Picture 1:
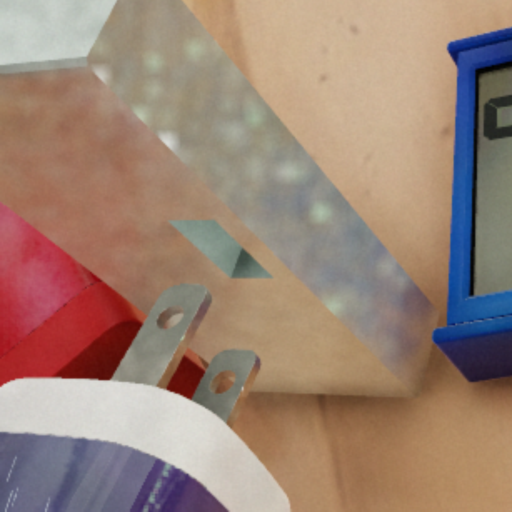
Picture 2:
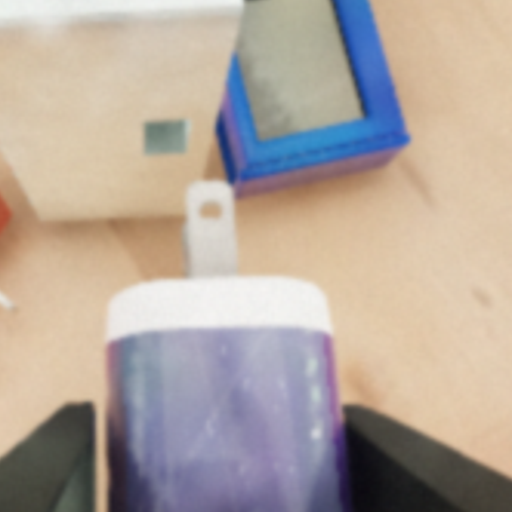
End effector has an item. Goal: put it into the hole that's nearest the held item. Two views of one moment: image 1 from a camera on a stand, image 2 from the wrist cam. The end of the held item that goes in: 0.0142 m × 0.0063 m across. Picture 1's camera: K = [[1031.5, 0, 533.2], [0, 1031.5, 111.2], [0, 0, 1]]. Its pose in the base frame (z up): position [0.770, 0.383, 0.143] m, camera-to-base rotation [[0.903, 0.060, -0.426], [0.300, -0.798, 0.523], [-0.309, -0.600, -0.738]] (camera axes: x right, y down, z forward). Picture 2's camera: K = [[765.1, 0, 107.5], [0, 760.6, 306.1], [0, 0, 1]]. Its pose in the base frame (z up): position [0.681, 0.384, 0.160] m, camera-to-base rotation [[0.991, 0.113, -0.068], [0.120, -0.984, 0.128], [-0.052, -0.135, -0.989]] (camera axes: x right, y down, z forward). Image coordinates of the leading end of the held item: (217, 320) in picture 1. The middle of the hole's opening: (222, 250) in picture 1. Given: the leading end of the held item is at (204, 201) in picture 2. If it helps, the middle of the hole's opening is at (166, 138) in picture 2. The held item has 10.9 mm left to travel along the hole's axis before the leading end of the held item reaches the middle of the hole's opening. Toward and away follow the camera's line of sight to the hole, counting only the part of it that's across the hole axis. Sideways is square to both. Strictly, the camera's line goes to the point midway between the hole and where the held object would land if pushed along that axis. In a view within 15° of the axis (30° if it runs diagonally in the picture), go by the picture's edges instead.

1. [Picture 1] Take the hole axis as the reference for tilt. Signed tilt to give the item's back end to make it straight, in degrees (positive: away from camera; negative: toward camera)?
+7°

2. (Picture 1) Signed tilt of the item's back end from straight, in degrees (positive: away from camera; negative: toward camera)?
-7°

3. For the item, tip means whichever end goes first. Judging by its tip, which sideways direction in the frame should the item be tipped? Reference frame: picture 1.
Left

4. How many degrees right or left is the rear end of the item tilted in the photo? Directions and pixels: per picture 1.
7° left.

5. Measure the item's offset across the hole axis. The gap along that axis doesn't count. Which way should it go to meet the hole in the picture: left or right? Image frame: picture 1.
Left

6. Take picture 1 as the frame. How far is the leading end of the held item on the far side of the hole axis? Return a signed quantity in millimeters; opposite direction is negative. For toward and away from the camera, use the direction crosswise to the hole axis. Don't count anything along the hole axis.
-5

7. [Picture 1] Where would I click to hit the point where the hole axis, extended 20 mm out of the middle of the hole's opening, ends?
(164, 401)

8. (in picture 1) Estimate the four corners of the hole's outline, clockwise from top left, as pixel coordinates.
(167, 220), (214, 219), (274, 278), (230, 278)

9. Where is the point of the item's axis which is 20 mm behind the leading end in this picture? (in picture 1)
(135, 478)

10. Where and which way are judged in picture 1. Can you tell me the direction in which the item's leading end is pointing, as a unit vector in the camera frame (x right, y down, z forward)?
[0.22, -0.68, 0.70]

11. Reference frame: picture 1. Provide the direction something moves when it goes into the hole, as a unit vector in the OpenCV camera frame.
[0.16, -0.80, 0.58]

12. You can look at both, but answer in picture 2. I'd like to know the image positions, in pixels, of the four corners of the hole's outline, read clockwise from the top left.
(143, 121), (191, 119), (186, 153), (143, 155)

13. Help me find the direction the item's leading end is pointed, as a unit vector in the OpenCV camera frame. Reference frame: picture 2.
[-0.01, -0.95, 0.30]

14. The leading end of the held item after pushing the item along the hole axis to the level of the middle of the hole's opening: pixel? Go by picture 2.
(201, 131)

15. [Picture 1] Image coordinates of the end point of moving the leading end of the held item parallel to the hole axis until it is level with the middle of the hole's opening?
(247, 240)
